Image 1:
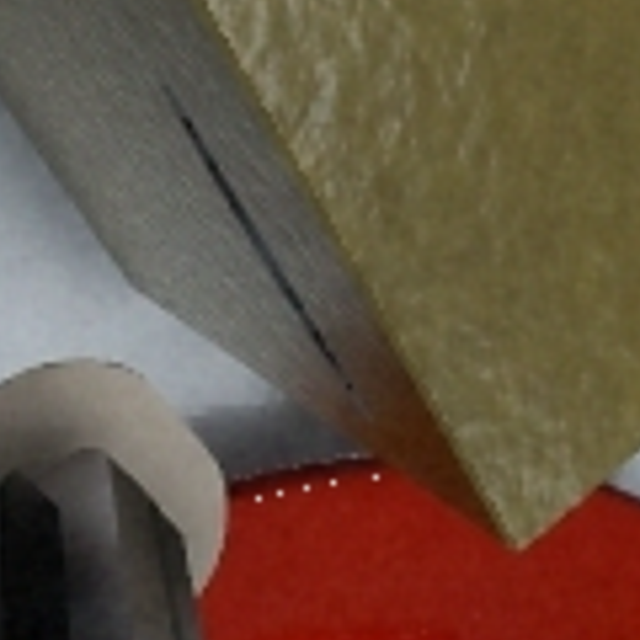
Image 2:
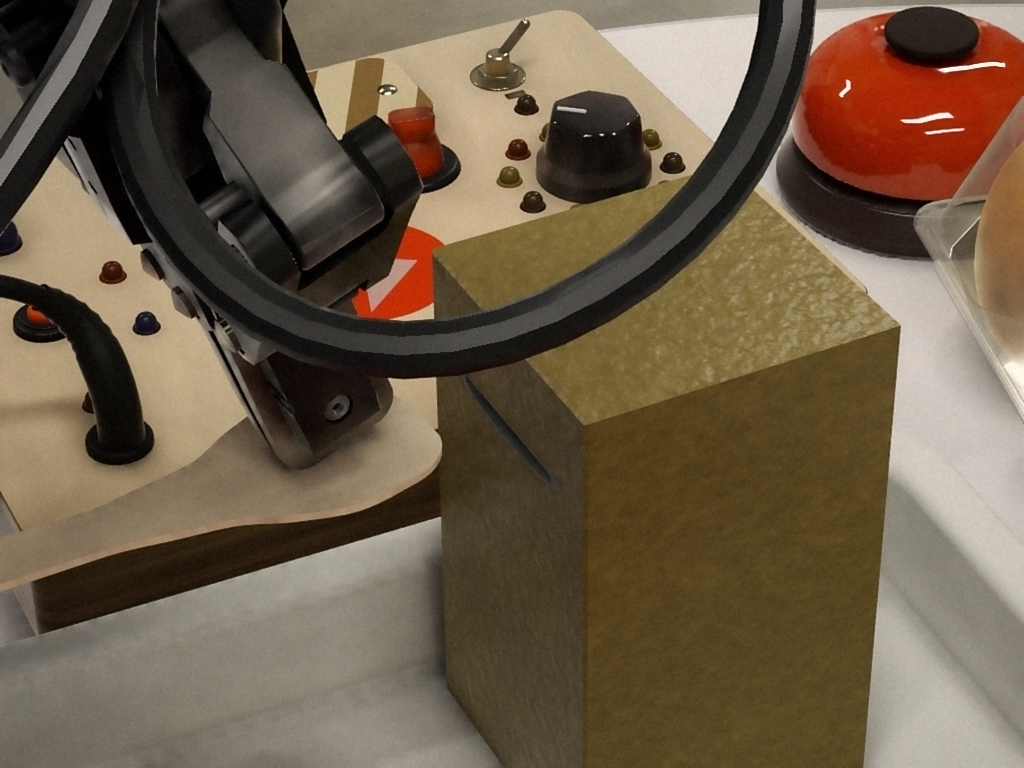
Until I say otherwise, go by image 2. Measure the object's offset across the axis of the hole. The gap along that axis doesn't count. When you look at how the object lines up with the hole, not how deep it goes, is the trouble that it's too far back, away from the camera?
No

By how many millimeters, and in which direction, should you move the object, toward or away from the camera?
7 mm away from the camera

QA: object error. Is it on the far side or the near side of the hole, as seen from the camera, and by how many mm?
Near side, 7 mm

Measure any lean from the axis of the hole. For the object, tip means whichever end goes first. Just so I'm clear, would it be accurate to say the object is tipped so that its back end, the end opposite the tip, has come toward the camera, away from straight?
Yes

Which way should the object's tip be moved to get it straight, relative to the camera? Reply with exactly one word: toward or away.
toward

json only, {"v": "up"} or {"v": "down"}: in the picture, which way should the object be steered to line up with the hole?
{"v": "down"}
